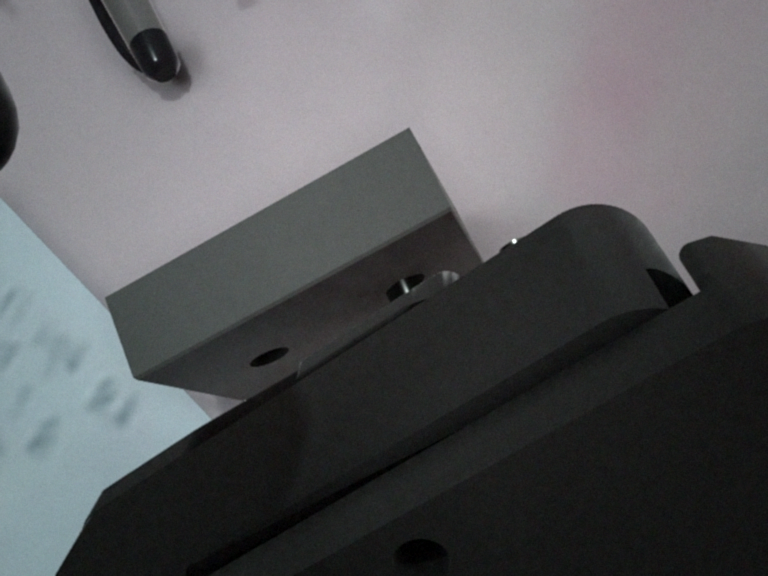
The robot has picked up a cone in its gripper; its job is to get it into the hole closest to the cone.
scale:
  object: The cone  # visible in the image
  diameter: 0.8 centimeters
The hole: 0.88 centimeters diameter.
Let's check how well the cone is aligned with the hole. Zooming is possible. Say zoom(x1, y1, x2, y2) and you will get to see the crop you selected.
zoom(370, 230, 470, 330)
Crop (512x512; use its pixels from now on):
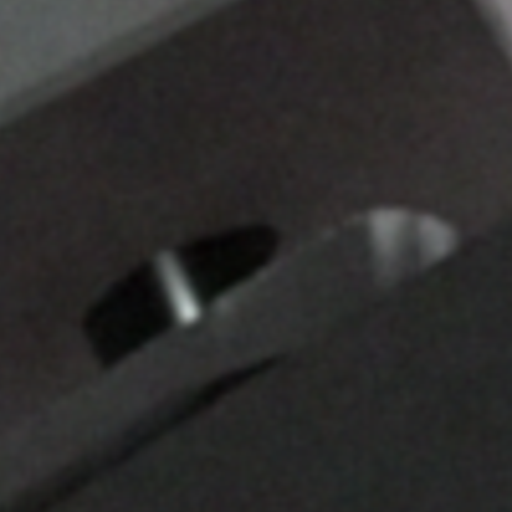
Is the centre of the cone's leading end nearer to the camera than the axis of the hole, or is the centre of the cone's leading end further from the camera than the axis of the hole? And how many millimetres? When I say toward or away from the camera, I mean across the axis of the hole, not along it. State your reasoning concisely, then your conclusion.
Leading end at [173, 285], hole at [181, 282]
Gap along the axis ≈ 0.5 mm
Pushed straight in, it lands at [168, 275]
Its miss has a component of 11.7 px nearer to the camera
Scale that way ≈ 7.57 px/mm
Offset = 11.7 / 7.57 = 1.5 mm
So: 1.5 mm nearer
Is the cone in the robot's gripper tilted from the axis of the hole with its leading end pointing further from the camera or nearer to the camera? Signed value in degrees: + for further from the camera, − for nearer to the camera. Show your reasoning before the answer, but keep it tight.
Leading end at [173, 285]
10 mm back along its center line: [280, 499]
If it were straight, that would be at [282, 508]
The difference has a component of 7.1 px nearer to the camera
At about 6.3 px/mm, that's 7.1 / 6.3 = 1.1 mm
Its tail end leans asin(1.1 / 10) = 6° that way, so its leading end points further from the camera
So: 6
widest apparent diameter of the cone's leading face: 202 px
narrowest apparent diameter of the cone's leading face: 81 px
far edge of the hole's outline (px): [195, 311]
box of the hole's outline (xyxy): [80, 224, 281, 338]
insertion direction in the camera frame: [-0.41, -0.86, 0.31]
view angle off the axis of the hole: 73°
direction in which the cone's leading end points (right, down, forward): [-0.40, -0.82, 0.41]
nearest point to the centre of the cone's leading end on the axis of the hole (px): [186, 292]
